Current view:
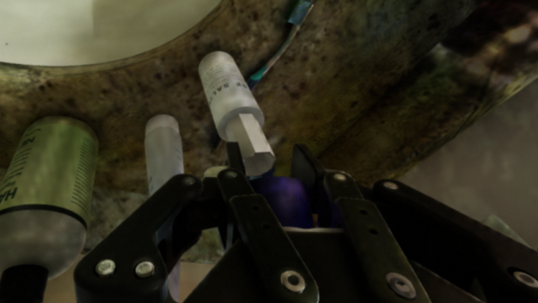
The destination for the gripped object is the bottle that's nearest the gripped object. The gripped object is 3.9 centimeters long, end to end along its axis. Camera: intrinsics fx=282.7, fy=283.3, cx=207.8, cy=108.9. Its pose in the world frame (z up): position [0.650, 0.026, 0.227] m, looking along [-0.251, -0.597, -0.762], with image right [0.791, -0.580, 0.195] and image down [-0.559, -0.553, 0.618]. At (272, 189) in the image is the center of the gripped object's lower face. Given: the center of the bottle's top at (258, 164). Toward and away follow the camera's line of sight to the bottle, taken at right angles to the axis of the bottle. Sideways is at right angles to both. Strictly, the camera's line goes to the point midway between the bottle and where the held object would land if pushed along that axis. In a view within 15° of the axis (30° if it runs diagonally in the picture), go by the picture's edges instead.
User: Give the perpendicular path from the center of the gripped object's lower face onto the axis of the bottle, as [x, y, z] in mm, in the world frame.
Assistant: [-4.8, -11.5, 0.0]
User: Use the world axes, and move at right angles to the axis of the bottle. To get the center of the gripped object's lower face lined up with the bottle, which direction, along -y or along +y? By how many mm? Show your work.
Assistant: Move right ≈ -1.7 mm, along [0.97, -0.26, 0.00]
Move to the far side ≈ 12.4 mm, along [-0.26, -0.97, 0.00]
y: -1.7 × -0.26 + 12.4 × -0.97 = -11.6 mm
Final answer: -y, 11.6 mm
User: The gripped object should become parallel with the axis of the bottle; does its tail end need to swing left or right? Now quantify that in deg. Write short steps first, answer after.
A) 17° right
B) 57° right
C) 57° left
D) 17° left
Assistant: Leading end at (272, 189)
10 mm back along its center line: (274, 209)
If it were straight, that would be at (279, 206)
The difference has a component of 6.0 px left
At about 2.03 px/mm, that's 6.0 / 2.03 = 3.0 mm
Its tail end leans asin(3.0 / 10) = 17° that way, so its leading end points right
Final answer: A
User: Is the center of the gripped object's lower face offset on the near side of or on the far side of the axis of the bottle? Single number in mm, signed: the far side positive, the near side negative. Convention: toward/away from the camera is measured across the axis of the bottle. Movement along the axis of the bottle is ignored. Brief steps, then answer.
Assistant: Leading end at (272, 189), bottle at (258, 164)
Gap along the axis ≈ 26.7 mm
Pushed straight on, it lands at (255, 151)
Its miss has a component of 12.7 px to the near side
Scale that way ≈ 1.03 px/mm
Offset = 12.7 / 1.03 = 12.3 mm
Final answer: -12.3
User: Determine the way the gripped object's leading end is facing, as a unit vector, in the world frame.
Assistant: [0.32, 0.07, -0.94]
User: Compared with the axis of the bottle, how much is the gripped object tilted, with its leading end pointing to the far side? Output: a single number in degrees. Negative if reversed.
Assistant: -9
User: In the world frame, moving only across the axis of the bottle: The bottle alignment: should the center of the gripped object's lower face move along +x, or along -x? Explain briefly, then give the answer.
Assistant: Move right ≈ -1.7 mm, along [0.97, -0.26, 0.00]
Move to the far side ≈ 12.4 mm, along [-0.26, -0.97, 0.00]
x: -1.7 × 0.97 + 12.4 × -0.26 = -4.9 mm
Final answer: -x
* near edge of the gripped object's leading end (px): (264, 176)
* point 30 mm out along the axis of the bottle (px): (276, 207)
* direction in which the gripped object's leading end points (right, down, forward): [0.03, -0.80, 0.60]
